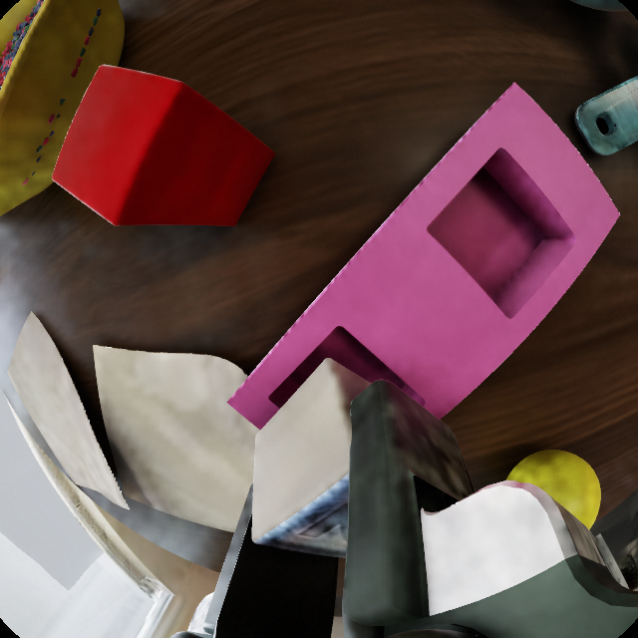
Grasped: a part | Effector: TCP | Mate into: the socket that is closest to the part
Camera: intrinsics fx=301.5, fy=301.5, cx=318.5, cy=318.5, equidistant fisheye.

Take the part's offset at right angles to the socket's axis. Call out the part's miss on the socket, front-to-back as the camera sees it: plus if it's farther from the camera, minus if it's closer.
+2.0 mm

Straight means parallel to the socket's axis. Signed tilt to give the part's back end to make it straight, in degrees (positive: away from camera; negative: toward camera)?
-6°

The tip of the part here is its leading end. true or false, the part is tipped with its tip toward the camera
true

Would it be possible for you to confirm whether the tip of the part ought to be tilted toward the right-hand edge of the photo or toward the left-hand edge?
It ought to be tilted toward the right-hand edge.

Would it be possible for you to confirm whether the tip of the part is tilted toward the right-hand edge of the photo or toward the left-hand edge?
It is tilted toward the left-hand edge.

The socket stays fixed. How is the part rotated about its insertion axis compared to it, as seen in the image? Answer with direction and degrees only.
counterclockwise 2 degrees

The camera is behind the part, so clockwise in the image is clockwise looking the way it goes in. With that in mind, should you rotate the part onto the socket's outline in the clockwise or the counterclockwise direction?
Rotate it in the clockwise direction.

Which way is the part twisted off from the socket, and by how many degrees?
Counterclockwise, 2°

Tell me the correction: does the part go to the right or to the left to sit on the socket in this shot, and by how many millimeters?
To the right, 1.2 millimeters
